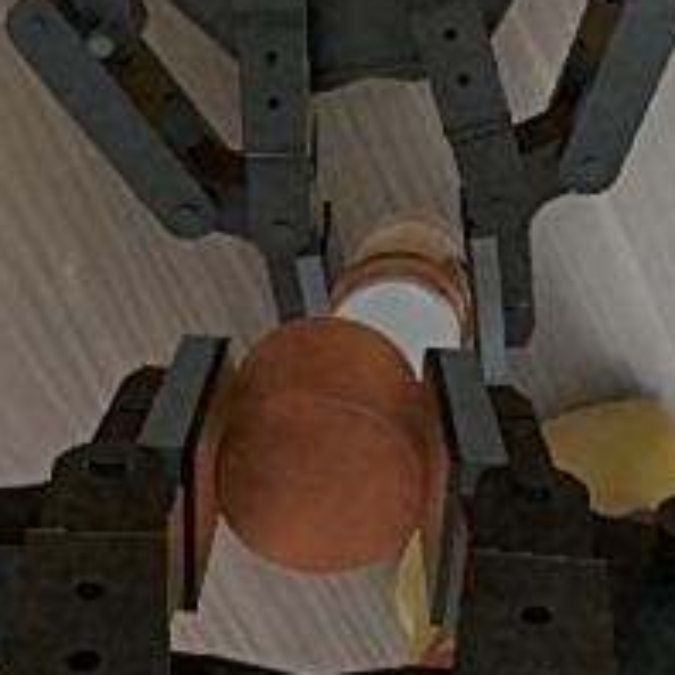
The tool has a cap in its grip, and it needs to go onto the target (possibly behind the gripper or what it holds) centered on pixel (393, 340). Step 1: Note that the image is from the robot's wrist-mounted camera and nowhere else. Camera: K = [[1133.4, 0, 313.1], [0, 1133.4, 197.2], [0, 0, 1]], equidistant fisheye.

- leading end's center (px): [325, 404]
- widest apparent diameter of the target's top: 129 px
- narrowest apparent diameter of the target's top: 125 px
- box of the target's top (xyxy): [329, 276, 458, 403]
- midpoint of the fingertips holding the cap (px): [325, 425]
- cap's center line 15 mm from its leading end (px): [323, 453]
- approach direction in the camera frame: [0.13, -0.09, 0.99]
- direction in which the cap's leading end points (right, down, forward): [0.03, -0.26, 0.97]

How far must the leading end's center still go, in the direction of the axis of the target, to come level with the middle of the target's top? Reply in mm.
Can't tell exactly from nearly end-on: probably 24 to 44 mm. A look from the side would settle it.
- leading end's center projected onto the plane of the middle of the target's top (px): [351, 348]

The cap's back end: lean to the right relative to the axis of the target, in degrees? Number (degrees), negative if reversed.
6

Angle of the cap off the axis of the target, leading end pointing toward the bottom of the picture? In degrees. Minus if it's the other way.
-10
